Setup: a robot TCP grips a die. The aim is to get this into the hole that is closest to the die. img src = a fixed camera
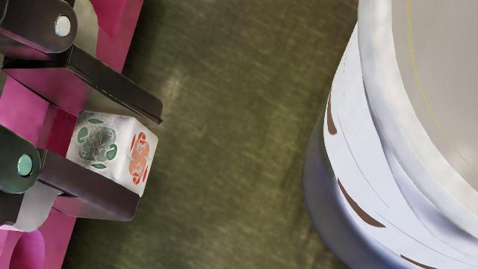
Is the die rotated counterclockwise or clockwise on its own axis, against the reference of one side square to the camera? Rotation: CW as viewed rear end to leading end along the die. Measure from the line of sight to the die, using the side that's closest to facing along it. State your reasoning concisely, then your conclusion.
Across its leading end, its midline runs from (73, 181) to (92, 118)
Square to the camera, that would run from (77, 182) to (88, 117)
So it's rolled about 14° clockwise
Answer: Clockwise
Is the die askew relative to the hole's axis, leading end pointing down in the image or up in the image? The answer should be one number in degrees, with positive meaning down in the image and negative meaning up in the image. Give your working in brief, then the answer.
Leading end at (82, 149)
10 mm back along its center line: (119, 156)
If it were straight, that would be at (119, 157)
The difference has a component of 0.9 px up in the image
At about 4.2 px/mm, that's 0.9 / 4.2 = 0.2 mm
Its rear end leans asin(0.2 / 10) = 1° that way, so its leading end points down in the image
Answer: 1
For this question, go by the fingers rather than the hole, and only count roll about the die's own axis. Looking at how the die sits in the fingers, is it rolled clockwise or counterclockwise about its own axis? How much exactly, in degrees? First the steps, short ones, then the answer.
Across its leading end, its midline runs from (73, 181) to (92, 118)
Square in the fingers, that would run from (73, 181) to (91, 118)
So it's rolled about 1° clockwise
Answer: Clockwise, 1 degree
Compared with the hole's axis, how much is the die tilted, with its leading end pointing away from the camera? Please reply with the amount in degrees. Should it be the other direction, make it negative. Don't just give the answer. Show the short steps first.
If it were straight, the die would be seen about 64° from end-on
It's seen about 62° from end-on
Its rear end leans 64 - 62 = 2° towards the camera, so its leading end points away from the camera
Answer: 2
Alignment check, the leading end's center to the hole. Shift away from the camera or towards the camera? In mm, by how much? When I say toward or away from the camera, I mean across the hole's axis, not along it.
Away, 7.5 mm
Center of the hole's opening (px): (69, 127)
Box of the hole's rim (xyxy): [44, 82, 93, 170]
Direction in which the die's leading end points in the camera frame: [-0.91, -0.15, 0.39]
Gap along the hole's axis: 8.5 mm
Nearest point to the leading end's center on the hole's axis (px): (100, 133)
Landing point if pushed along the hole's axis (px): (52, 143)
